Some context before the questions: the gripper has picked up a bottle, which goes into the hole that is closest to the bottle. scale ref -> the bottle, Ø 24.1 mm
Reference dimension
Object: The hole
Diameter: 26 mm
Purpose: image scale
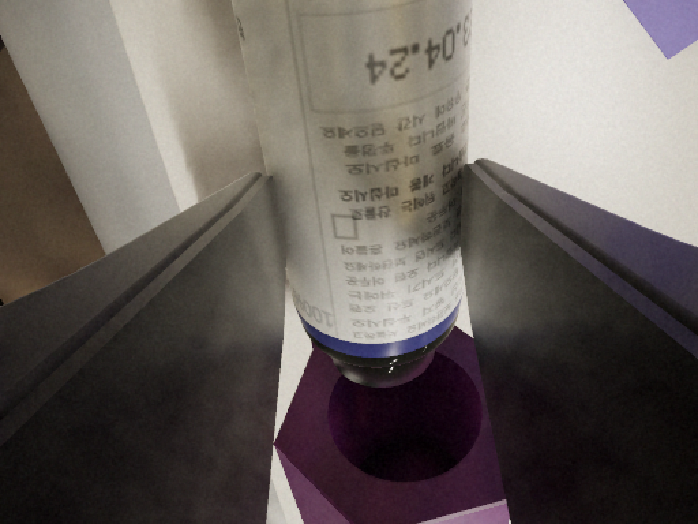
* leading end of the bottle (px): (382, 345)
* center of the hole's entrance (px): (403, 408)
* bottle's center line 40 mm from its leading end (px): (361, 109)
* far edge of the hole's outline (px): (397, 346)
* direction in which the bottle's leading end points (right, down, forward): [0.09, 0.76, 0.65]
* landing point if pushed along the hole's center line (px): (388, 401)

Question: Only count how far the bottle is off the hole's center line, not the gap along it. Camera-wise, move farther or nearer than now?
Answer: Nearer

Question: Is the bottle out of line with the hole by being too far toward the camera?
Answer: No

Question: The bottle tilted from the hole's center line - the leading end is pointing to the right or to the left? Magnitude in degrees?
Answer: left, 1°

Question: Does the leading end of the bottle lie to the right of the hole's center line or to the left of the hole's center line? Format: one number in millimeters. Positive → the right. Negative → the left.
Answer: -2

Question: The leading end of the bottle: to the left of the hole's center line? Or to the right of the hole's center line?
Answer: left

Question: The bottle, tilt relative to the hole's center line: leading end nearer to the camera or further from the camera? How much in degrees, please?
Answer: nearer, 6°

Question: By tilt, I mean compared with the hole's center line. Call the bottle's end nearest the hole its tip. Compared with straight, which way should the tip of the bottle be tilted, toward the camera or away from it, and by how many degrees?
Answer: Away from the camera, 6°
